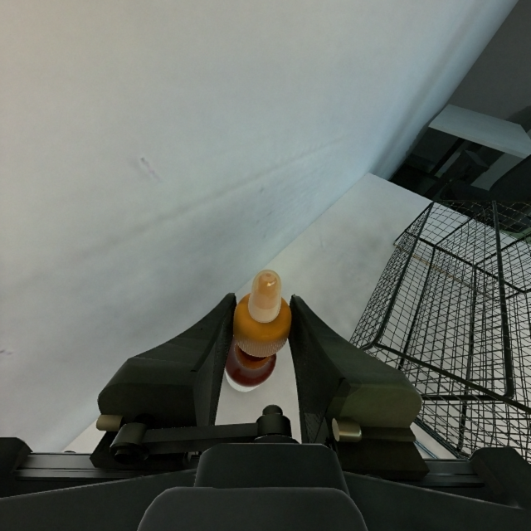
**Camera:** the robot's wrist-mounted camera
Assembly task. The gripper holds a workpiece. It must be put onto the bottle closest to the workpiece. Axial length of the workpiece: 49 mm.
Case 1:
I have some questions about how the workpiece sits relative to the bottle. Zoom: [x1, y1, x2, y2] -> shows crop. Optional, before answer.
[210, 250, 360, 400]
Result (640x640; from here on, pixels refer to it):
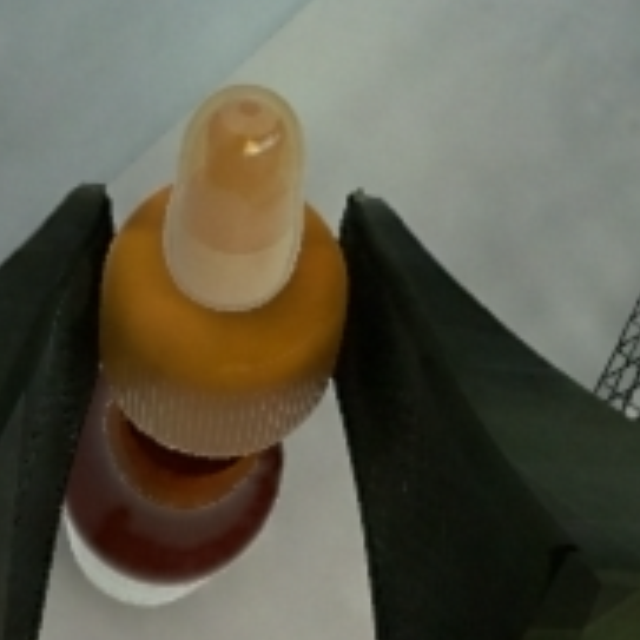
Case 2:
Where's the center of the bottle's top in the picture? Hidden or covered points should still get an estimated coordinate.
(196, 396)
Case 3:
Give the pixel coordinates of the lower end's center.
(218, 335)
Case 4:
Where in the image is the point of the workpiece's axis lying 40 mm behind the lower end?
(238, 152)
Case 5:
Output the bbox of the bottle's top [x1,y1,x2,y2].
[124, 326, 266, 475]
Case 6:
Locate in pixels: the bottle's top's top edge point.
(198, 325)
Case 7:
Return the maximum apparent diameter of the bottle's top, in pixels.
152 px
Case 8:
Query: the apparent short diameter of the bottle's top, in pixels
141 px
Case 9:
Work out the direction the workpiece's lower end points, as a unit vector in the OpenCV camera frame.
[-0.07, 0.71, 0.70]
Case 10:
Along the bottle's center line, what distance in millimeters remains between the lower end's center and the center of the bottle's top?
Can't tell exactly from nearly end-on: probably 20 to 35 mm. A side view would help.
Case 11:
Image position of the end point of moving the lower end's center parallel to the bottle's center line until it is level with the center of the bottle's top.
(196, 396)
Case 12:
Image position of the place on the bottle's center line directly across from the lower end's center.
(218, 336)
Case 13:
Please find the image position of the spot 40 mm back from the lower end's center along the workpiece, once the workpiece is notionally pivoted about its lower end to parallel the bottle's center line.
(266, 204)
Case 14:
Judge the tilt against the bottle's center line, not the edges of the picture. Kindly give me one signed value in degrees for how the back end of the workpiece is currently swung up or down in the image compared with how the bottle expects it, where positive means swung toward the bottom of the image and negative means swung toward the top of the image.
-9°
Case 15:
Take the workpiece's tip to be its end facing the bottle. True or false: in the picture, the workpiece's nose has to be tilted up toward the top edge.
True
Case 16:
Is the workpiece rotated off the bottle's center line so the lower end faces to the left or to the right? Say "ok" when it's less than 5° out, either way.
ok
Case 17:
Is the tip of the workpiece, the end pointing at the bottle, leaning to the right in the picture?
Yes
